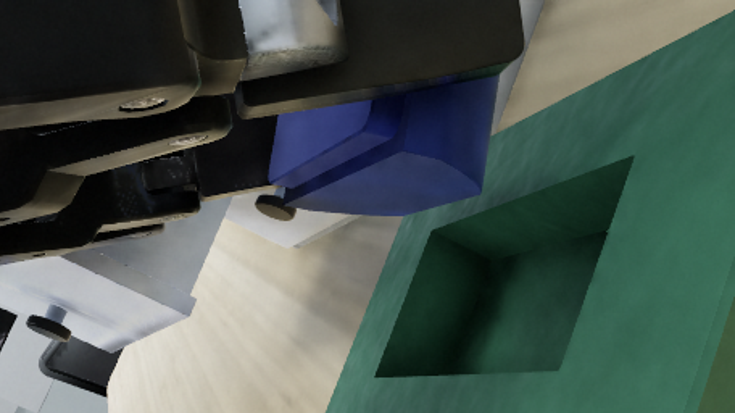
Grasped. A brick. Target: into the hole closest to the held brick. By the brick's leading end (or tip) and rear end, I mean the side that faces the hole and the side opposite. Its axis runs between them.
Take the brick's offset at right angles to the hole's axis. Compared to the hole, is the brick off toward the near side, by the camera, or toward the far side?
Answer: Toward the far side, 12 mm.

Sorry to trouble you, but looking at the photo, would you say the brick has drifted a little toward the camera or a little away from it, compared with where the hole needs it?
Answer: away

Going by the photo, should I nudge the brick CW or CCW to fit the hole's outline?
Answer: Nudge it 5° CCW.

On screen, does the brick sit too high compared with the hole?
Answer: Yes

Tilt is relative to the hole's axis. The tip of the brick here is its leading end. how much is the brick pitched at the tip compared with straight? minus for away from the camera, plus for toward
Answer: -5°

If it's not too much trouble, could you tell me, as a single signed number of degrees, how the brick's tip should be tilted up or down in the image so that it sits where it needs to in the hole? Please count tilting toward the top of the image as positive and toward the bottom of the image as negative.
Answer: -14°

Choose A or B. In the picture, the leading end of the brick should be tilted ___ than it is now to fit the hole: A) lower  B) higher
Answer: A

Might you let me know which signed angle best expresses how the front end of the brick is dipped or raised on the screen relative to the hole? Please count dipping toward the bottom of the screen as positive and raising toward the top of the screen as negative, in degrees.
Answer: -14°
